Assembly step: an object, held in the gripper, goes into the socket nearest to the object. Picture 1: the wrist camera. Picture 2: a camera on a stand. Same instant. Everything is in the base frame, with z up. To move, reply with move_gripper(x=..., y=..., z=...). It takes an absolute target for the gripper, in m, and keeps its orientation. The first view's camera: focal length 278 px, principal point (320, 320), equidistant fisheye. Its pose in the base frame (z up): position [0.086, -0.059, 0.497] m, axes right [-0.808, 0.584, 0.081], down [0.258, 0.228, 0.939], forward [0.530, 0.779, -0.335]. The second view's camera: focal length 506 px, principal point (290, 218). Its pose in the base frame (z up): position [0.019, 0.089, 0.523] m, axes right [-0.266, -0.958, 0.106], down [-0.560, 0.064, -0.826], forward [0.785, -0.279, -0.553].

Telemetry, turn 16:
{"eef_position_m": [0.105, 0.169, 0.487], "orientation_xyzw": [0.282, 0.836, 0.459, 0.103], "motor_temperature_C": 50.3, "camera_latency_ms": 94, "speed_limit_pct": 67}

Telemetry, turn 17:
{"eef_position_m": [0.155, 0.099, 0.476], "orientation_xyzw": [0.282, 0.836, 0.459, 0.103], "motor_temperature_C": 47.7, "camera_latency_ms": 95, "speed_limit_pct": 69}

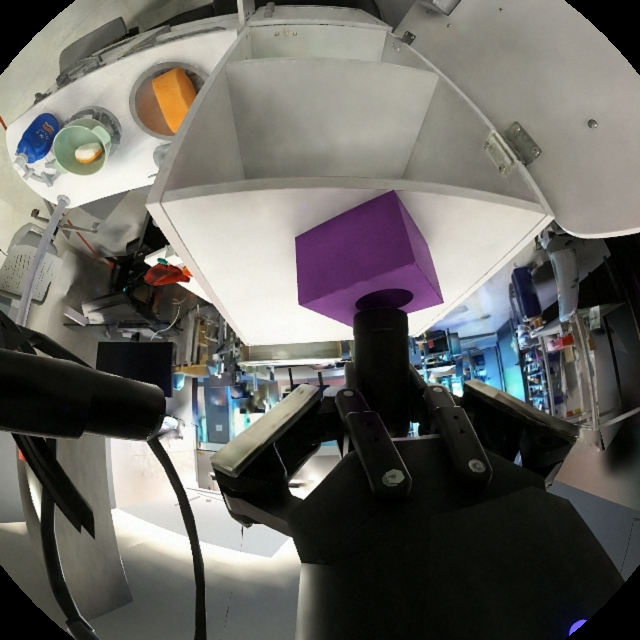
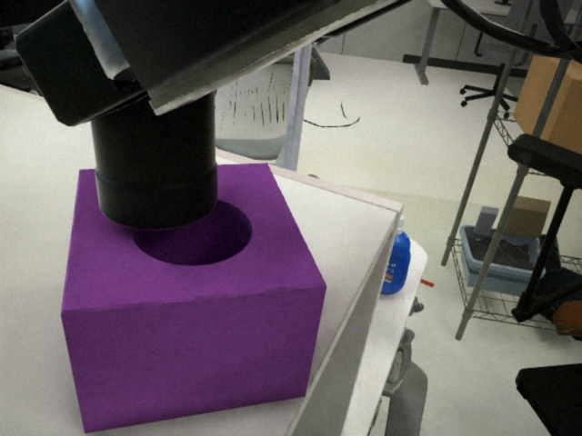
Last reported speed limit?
69%
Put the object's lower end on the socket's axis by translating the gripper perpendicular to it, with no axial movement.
move_gripper(x=0.148, y=0.091, z=0.476)
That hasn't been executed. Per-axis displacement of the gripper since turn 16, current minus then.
[0.050, -0.070, -0.011]
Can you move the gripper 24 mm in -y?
move_gripper(x=0.155, y=0.075, z=0.476)
